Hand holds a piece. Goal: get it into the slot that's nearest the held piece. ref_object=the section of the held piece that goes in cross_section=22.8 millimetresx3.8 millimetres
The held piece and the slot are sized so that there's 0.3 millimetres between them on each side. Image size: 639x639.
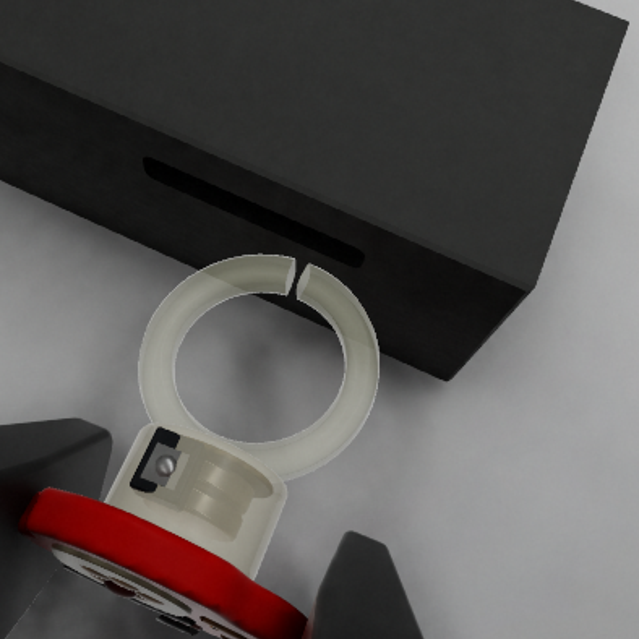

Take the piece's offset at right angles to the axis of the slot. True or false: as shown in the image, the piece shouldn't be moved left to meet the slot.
False

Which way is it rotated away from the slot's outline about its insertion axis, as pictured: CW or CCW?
CCW

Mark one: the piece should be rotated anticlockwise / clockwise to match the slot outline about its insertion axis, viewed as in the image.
clockwise

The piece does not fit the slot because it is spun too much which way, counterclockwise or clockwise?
counterclockwise

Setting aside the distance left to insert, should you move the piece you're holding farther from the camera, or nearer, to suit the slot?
Nearer

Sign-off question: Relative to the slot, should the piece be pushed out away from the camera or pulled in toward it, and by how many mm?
In toward the camera, 5.1 mm

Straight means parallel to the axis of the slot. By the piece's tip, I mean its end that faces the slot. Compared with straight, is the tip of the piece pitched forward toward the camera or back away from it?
The tip is pitched back away from the camera.

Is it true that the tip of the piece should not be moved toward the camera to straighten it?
No

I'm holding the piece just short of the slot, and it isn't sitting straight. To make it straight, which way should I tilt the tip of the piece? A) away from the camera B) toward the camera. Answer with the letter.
B
